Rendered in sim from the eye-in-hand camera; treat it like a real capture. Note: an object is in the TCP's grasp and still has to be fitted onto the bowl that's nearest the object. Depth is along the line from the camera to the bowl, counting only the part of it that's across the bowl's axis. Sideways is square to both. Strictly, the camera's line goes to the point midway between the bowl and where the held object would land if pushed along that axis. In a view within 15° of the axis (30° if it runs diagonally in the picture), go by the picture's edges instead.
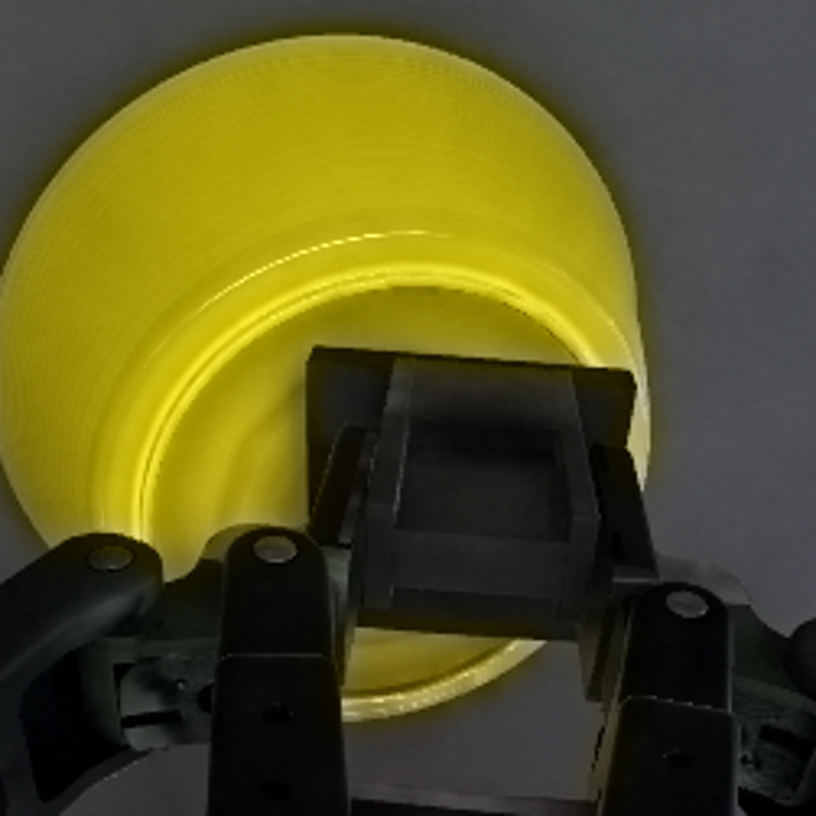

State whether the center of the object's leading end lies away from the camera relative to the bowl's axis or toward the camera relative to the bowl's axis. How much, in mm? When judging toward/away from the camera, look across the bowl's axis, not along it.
toward, 4.6 mm

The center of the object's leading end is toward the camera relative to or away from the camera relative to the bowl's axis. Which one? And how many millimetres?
toward, 4.6 mm

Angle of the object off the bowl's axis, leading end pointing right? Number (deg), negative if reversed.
+16.9

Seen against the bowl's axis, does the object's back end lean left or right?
left

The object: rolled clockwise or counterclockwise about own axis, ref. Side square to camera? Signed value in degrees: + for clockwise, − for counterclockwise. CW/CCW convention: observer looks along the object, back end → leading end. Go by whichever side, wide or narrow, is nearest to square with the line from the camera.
+2.4

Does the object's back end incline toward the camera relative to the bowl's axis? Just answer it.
yes

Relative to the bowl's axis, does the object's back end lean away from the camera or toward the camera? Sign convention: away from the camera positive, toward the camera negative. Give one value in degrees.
-10.1
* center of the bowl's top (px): (391, 509)
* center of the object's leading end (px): (460, 502)
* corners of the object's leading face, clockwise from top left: (313, 344), (632, 368), (587, 636), (311, 616)
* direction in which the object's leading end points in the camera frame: [0.02, -0.42, 0.91]
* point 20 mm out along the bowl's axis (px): (418, 563)
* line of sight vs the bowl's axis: 35.2°
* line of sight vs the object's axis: 30.1°
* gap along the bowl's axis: 15.7 mm
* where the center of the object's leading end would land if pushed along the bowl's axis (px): (436, 463)
